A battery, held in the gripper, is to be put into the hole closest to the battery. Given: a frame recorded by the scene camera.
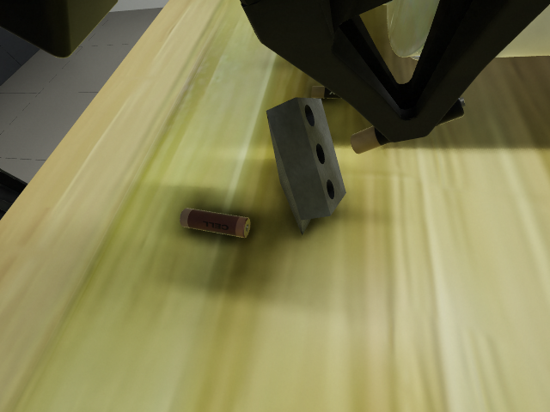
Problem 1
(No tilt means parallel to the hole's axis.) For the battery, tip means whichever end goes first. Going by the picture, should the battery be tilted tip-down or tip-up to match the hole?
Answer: tip-up
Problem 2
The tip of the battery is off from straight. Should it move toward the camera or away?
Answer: toward
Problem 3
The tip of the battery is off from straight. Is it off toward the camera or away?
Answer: away
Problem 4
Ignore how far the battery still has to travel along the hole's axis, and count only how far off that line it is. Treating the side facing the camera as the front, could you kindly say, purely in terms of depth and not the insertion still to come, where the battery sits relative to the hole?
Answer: In front of it
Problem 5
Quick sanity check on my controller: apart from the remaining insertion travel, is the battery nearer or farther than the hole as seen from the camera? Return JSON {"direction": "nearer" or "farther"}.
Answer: {"direction": "nearer"}
